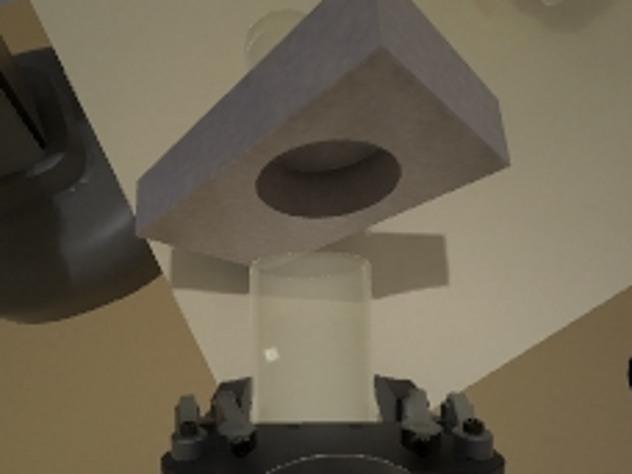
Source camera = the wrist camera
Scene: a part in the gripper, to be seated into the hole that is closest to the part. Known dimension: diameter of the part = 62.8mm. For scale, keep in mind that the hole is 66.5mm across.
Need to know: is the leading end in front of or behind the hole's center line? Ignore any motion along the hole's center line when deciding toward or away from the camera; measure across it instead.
Behind
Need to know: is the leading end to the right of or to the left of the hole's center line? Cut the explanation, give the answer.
Left
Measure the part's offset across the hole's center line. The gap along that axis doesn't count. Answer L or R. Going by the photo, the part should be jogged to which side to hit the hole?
R
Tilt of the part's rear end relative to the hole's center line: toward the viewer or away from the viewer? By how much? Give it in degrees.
Away, 7°
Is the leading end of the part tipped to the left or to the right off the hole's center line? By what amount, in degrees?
Right, 2°
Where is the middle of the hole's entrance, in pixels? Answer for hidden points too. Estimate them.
(327, 185)
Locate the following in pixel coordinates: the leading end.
(309, 266)
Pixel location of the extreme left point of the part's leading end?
(250, 268)
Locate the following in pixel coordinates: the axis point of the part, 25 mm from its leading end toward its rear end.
(310, 313)
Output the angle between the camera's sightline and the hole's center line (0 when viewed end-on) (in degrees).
60°
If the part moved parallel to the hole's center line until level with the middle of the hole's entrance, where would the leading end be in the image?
(306, 220)
